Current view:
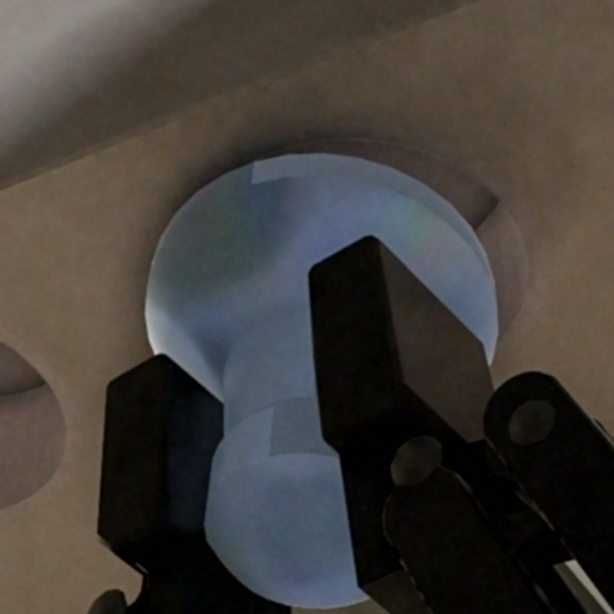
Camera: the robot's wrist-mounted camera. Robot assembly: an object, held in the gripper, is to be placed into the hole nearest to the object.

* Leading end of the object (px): (319, 299)
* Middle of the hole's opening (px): (353, 272)
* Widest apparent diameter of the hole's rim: 344 px
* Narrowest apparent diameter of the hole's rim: 252 px
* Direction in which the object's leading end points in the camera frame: [0.14, -0.45, 0.88]
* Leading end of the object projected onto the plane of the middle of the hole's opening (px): (321, 267)
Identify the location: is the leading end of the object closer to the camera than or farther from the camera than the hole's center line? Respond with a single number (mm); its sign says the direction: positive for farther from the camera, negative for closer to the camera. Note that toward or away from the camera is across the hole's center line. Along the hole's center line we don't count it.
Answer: -1
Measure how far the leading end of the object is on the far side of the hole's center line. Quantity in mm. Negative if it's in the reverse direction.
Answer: -1
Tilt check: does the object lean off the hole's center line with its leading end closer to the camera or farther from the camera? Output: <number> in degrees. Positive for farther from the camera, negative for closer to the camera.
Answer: 7
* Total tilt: 7°
